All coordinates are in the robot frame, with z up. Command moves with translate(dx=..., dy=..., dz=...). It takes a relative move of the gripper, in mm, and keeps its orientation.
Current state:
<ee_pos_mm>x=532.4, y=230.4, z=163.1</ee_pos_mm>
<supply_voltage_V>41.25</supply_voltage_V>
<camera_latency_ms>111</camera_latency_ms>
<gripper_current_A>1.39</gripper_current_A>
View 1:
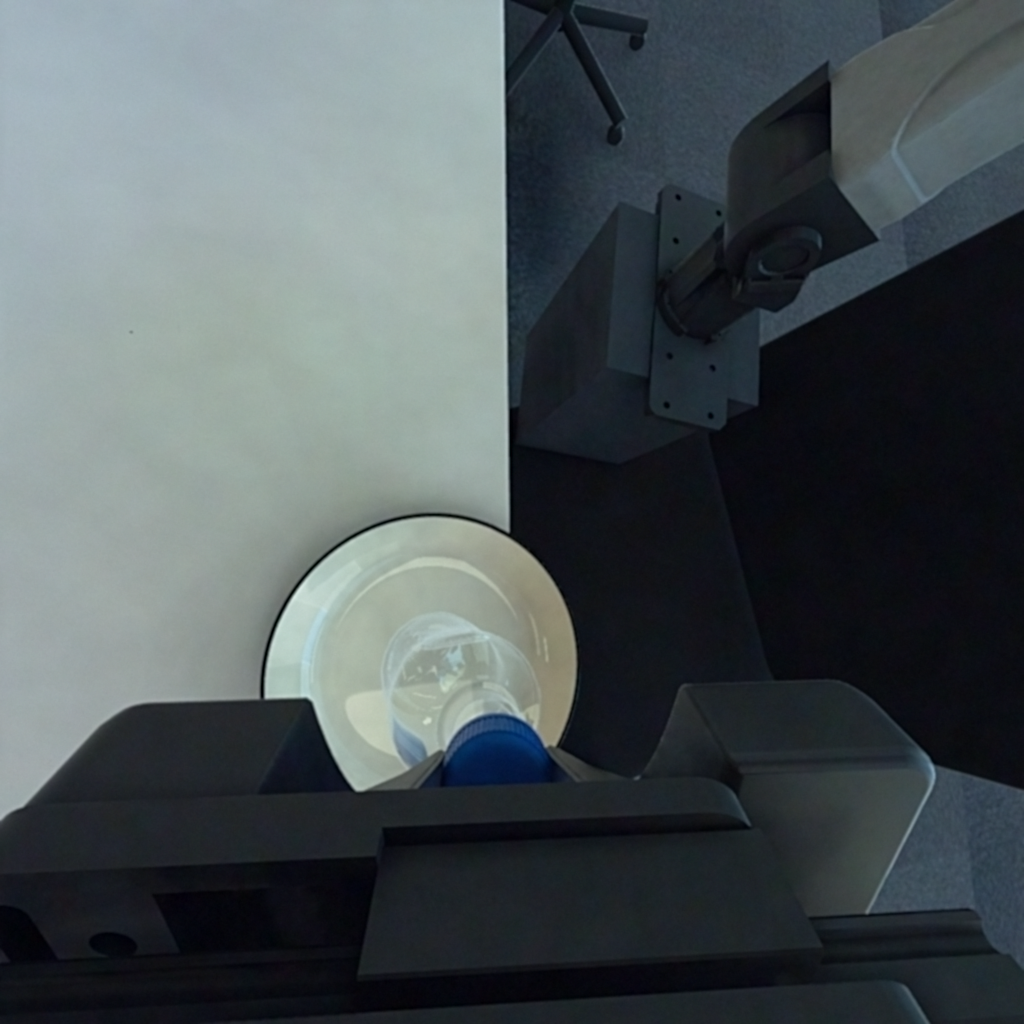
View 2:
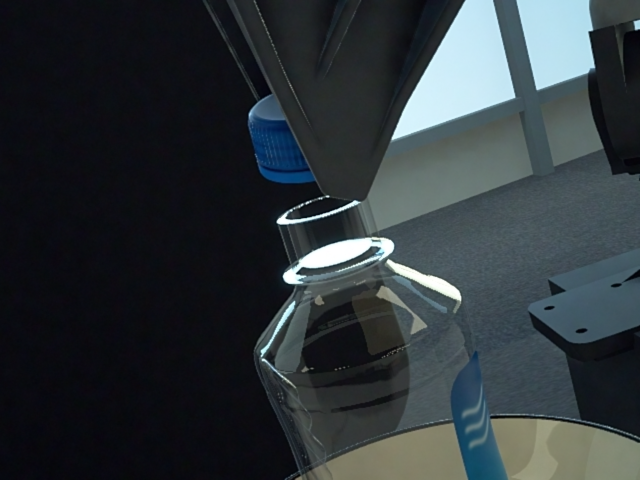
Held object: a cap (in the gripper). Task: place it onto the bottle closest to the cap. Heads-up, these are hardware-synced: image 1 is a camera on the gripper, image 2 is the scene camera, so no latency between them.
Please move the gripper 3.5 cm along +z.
translate(dx=0.0, dy=0.0, dz=35.0)
